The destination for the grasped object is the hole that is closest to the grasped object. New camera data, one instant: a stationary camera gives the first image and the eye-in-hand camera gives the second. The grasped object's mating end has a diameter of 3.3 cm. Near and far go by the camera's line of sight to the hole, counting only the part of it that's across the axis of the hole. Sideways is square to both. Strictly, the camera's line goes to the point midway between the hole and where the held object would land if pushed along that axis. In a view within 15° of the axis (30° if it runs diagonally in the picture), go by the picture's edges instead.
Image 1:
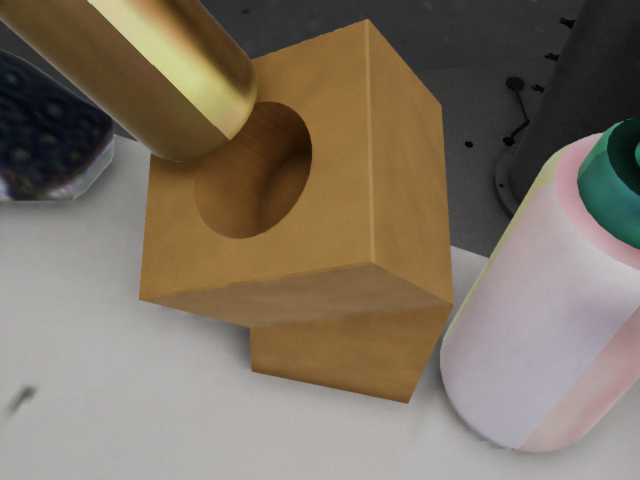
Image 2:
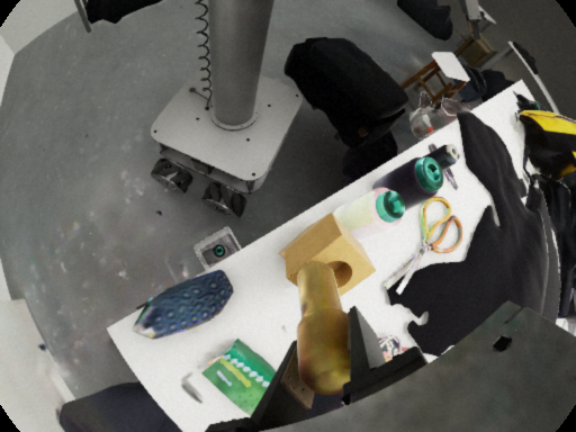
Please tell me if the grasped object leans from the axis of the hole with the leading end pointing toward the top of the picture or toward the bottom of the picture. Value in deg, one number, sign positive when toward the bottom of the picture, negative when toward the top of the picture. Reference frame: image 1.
10

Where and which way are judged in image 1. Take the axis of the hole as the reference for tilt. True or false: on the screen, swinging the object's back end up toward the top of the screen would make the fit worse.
True

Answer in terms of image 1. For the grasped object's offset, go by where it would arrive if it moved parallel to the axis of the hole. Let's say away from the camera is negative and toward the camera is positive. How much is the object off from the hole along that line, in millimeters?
-18.8 mm
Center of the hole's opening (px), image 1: [250, 168]
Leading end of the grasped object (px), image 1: [202, 107]
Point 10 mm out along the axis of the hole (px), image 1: [223, 153]
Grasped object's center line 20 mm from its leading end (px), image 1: [151, 55]
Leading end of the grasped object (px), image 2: [315, 276]
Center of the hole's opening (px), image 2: [334, 275]
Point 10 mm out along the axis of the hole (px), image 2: [336, 282]
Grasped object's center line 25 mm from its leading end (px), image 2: [318, 291]
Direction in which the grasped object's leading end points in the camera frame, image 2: [0.02, -0.25, 0.97]
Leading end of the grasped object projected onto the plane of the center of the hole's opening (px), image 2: [314, 272]
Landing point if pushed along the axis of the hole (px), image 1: [217, 116]
